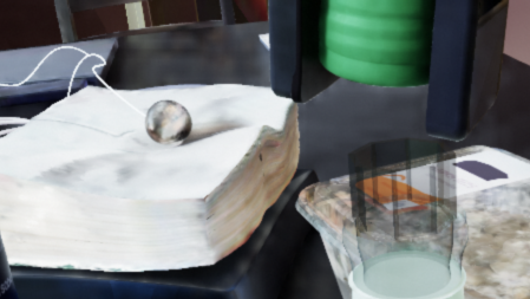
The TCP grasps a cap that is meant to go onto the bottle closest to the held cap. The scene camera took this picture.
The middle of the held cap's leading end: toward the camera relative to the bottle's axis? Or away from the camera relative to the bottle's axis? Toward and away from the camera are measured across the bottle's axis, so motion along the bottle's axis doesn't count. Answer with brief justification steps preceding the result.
Leading end at [385, 64], bottle at [400, 153]
Gap along the axis ≈ 17.3 mm
Pushed straight on, it lands at [390, 151]
Its miss has a component of 2.6 px away from the camera
Scale that way ≈ 1.58 px/mm
Offset = 2.6 / 1.58 = 1.6 mm
So: Away

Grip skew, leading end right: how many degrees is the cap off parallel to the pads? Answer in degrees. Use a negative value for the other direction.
-2

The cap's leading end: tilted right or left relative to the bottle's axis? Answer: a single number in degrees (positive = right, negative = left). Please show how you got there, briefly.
Leading end at [385, 64]
10 mm back along its center line: [390, 11]
If it were straight, that would be at [382, 10]
The difference has a component of 8.0 px right
At about 5.5 px/mm, that's 8.0 / 5.5 = 1.5 mm
Its back end leans asin(1.5 / 10) = 9° that way, so its leading end points left
So: -9

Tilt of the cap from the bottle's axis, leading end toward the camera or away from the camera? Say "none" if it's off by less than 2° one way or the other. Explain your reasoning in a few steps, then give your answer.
If it were straight, the cap would be seen about 79° from end-on
It's seen about 70° from end-on
Its back end leans 79 - 70 = 9° toward the camera, so its leading end points away from the camera
So: Away

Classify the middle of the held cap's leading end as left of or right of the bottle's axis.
Left
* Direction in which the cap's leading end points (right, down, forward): [-0.05, 0.85, 0.52]
